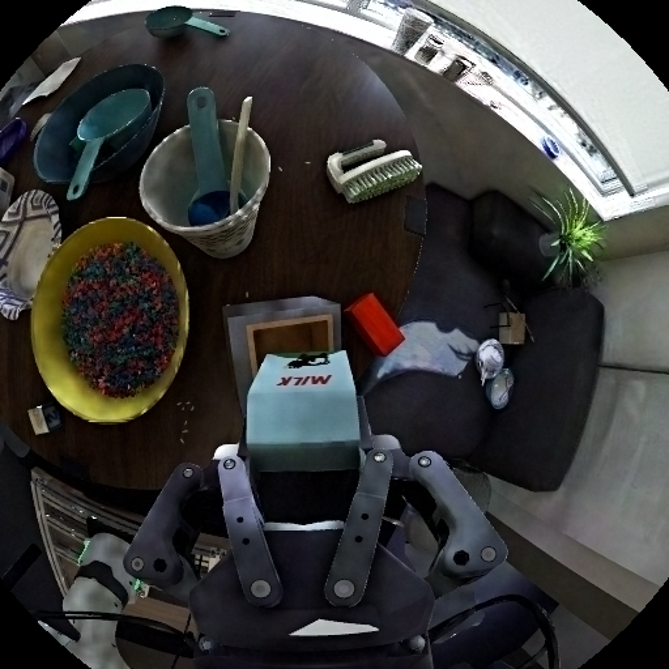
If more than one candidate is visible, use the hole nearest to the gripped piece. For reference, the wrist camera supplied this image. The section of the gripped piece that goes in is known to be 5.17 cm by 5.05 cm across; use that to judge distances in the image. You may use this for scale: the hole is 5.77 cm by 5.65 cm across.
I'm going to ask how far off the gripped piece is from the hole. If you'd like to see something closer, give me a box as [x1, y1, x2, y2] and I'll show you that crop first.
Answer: [200, 270, 450, 520]
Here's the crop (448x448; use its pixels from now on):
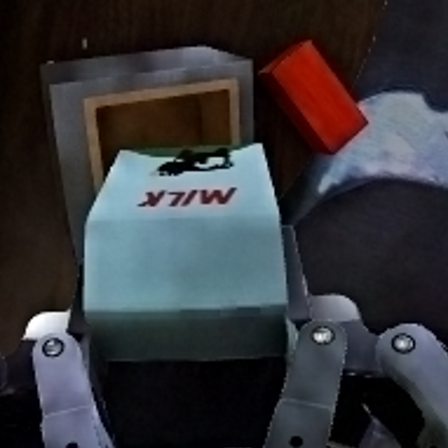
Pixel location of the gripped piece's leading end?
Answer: [195, 209]
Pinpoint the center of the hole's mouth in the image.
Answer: [169, 163]
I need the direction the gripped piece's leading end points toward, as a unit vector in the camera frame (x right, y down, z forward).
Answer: [-0.05, -0.28, 0.96]
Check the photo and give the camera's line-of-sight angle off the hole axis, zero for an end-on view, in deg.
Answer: 26°
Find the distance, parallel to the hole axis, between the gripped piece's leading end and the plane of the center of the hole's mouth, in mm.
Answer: 29.8 mm
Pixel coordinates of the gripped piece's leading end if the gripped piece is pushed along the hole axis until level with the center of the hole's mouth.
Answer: [169, 182]
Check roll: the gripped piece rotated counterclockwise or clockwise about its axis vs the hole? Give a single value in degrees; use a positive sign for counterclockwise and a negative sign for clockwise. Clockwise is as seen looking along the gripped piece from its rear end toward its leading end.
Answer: 1
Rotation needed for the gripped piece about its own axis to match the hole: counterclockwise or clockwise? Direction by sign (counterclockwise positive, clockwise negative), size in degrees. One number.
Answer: -1
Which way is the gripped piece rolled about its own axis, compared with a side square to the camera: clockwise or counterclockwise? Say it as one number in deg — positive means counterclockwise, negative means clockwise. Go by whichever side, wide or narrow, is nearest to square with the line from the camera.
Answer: 7
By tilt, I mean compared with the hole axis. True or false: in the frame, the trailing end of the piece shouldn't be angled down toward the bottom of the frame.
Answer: True
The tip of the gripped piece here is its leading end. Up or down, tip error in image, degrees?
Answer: Up 2°
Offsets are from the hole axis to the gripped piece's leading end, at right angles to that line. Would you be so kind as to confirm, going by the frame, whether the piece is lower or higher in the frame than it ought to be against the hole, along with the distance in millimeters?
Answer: Lower, 8.5 mm
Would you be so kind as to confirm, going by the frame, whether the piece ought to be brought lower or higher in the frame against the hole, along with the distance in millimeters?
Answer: Higher, 8.5 mm
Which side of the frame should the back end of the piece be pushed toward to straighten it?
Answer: Right
